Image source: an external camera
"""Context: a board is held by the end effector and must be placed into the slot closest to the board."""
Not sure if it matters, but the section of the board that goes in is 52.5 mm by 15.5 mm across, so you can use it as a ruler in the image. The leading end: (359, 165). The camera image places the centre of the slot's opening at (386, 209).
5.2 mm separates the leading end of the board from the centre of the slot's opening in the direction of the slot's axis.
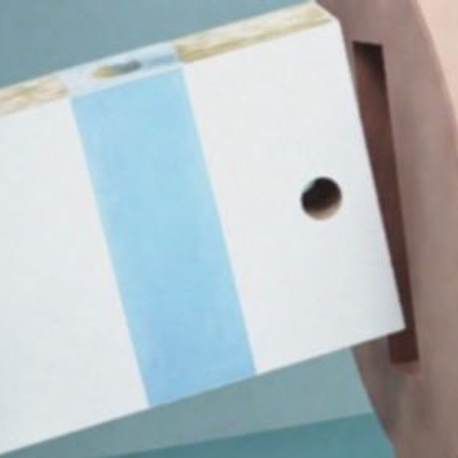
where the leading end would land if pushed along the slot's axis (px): (390, 160)

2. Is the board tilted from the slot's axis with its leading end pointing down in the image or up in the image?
up

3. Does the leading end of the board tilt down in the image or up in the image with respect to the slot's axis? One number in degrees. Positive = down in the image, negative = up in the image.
-8
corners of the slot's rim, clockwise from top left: (351, 40), (382, 44), (421, 381), (390, 365)

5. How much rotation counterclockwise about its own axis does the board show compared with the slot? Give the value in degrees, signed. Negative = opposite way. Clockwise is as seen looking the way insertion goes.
-10

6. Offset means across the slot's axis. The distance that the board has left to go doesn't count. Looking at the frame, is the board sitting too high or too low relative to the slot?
Too high

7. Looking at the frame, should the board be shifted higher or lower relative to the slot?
Lower

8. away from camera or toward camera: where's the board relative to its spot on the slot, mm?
toward camera, 6.8 mm

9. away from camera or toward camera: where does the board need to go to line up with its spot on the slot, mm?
away from camera, 6.8 mm
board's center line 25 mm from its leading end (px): (211, 209)

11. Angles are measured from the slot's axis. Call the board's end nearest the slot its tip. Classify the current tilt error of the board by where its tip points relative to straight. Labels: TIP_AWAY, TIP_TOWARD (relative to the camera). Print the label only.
TIP_TOWARD
